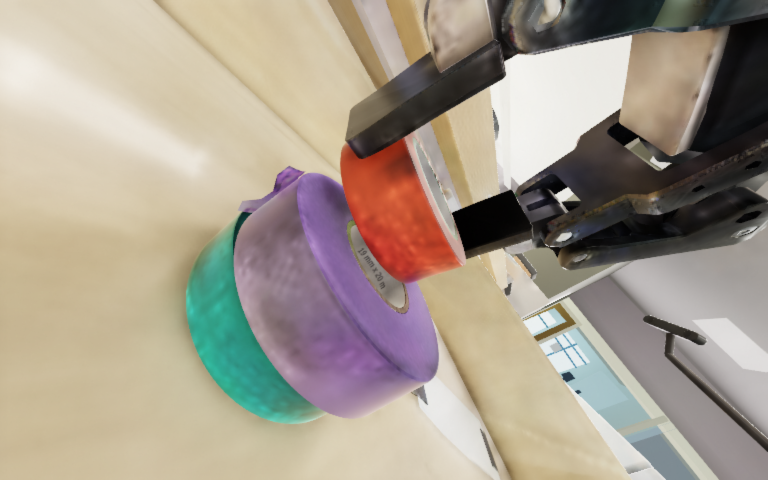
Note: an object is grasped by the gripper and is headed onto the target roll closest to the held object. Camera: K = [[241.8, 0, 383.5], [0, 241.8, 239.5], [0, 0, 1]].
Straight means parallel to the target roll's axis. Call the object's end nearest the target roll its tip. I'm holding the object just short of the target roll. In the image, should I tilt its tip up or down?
Down

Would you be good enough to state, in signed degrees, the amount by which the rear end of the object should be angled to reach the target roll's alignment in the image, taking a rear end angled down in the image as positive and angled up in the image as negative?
-10°

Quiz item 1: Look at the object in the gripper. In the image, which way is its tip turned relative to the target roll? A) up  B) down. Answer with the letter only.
A

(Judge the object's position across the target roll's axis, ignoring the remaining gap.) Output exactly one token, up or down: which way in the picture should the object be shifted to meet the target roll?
down

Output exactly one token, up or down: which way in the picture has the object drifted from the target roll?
up

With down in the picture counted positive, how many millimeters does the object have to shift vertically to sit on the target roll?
13.4 mm

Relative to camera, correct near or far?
Near

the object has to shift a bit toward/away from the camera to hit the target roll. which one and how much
toward, 8.6 mm

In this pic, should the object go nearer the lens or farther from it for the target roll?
Nearer

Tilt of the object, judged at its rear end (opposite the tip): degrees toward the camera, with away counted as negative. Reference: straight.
9°

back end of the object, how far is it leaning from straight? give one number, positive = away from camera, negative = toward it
-9°
